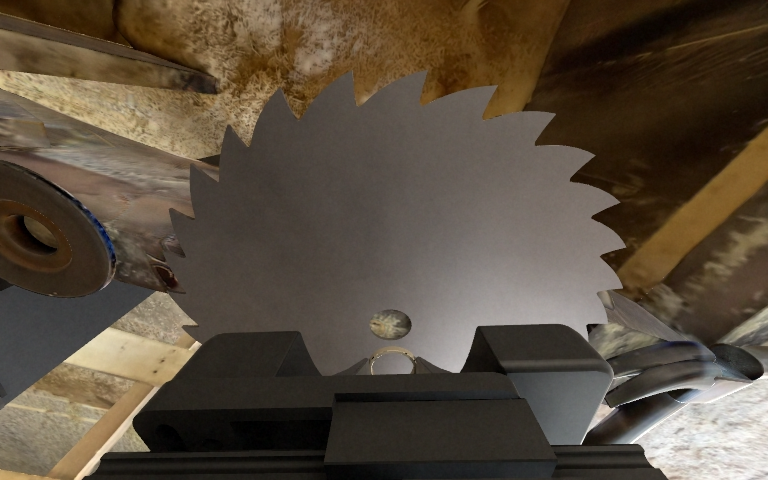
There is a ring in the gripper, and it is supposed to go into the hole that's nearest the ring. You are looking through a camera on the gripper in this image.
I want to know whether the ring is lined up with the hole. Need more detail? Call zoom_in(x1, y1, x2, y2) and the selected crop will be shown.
zoom_in(330, 290, 450, 410)
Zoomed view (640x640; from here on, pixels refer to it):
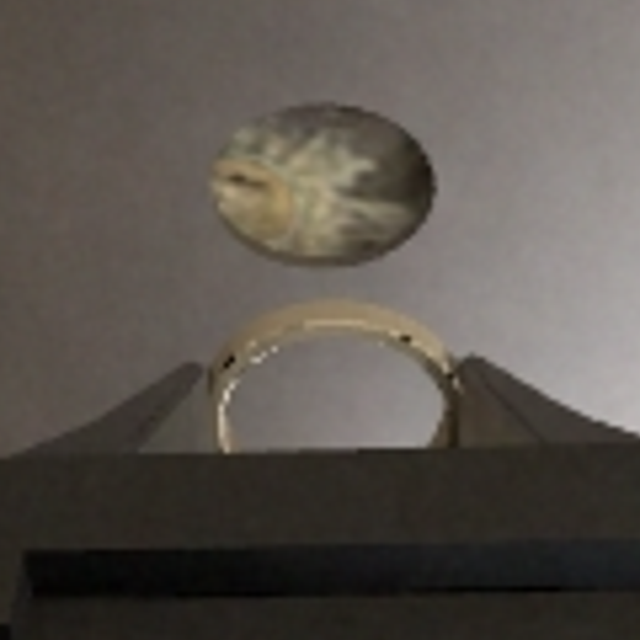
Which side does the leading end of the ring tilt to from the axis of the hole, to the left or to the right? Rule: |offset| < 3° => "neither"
neither
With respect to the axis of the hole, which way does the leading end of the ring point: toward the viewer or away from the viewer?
away
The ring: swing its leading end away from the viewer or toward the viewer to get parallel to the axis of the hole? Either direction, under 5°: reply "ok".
toward
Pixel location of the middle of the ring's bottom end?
[333, 401]
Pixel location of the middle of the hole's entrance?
[322, 189]
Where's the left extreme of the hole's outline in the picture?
[209, 191]
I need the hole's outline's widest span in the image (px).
225
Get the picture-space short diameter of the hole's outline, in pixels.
165
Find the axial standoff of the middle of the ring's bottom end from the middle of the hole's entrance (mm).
29
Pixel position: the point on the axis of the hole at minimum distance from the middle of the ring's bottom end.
[326, 385]
